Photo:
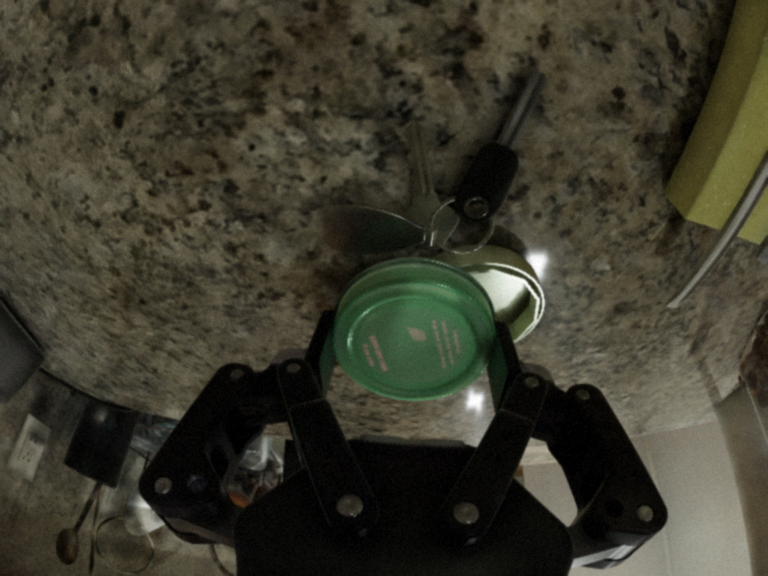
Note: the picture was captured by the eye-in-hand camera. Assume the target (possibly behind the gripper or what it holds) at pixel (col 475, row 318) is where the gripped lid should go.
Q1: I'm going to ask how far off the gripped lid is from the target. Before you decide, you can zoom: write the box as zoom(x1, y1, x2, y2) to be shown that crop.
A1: zoom(230, 20, 690, 480)
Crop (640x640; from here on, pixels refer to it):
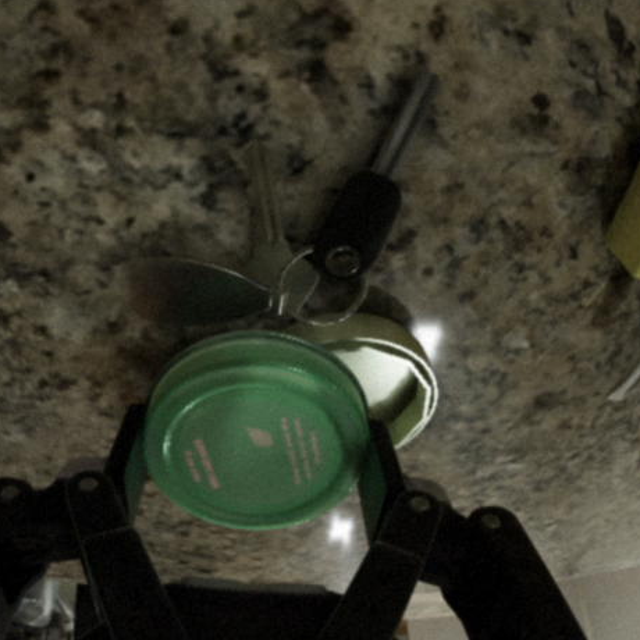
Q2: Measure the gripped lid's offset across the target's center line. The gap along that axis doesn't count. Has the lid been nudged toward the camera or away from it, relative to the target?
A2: Toward it
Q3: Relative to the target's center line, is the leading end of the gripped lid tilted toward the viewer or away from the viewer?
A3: Away
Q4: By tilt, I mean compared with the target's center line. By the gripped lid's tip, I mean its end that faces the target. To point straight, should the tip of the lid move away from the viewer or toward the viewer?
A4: toward
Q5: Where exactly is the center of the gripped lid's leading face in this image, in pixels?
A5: (256, 428)
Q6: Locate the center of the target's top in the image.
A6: (342, 414)
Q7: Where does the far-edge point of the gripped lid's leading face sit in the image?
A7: (266, 503)
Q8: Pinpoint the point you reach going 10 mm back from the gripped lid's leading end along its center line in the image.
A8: (255, 449)
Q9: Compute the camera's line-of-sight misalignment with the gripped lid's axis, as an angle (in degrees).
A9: 40
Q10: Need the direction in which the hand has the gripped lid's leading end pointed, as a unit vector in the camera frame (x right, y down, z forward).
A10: [0.09, -0.56, 0.83]
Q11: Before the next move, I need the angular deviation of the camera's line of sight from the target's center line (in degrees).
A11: 52
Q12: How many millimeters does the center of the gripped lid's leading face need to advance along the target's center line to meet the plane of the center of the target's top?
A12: 8.4 mm
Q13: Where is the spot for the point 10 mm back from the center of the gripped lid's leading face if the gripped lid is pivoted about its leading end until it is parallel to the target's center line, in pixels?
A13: (256, 454)
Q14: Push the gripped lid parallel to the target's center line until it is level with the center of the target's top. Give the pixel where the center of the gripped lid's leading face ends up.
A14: (256, 408)
